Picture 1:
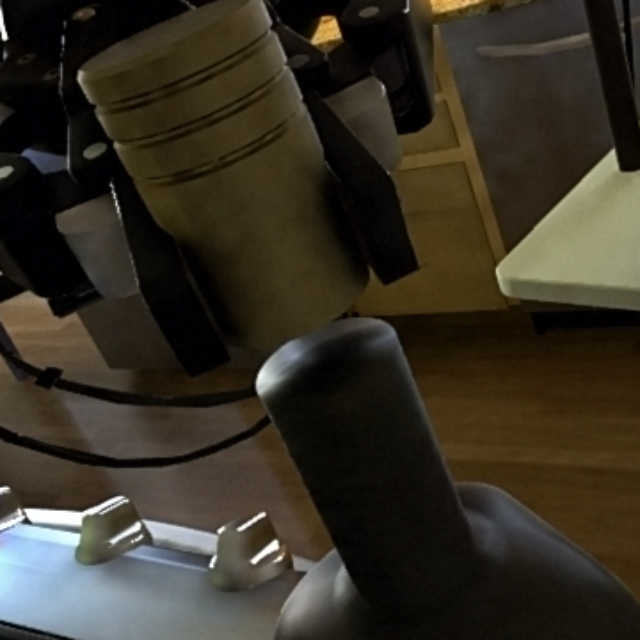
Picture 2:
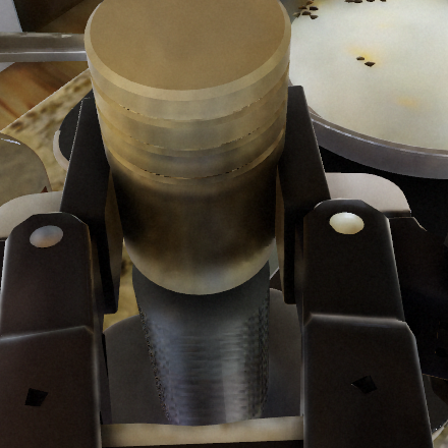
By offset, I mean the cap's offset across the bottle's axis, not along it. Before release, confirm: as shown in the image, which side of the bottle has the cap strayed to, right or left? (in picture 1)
Left
